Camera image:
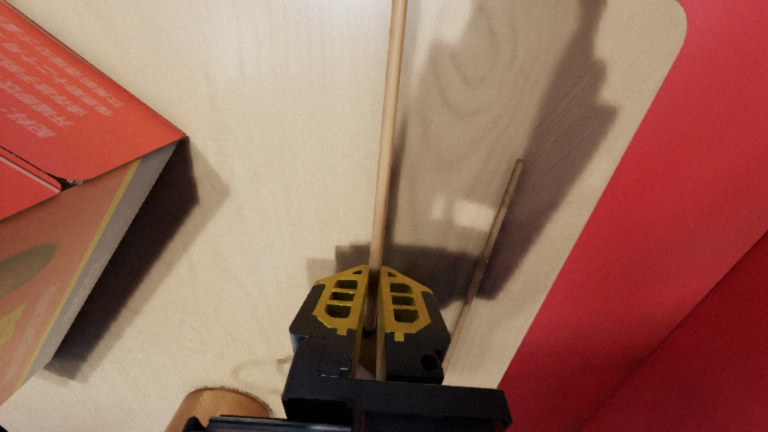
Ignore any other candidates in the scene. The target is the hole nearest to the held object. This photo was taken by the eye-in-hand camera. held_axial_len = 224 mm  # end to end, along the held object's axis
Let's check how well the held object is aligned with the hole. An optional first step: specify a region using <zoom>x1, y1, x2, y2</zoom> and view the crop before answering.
<zoom>320, 280, 420, 380</zoom>
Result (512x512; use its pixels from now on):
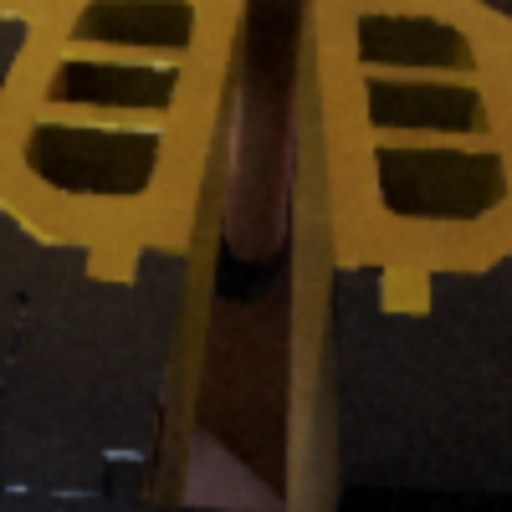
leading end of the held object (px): (253, 238)
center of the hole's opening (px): (235, 266)
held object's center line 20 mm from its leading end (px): (263, 132)
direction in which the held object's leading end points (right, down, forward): [-0.09, 0.85, 0.52]
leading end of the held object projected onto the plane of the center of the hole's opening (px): (252, 247)
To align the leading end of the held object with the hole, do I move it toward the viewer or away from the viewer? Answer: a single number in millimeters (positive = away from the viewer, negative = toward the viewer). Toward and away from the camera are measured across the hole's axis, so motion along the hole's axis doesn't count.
-3.1
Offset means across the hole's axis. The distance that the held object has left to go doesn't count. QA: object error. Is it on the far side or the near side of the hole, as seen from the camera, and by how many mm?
Far side, 3.1 mm
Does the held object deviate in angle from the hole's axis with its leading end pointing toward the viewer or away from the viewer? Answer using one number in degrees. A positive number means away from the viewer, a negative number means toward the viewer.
0
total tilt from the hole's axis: 1°
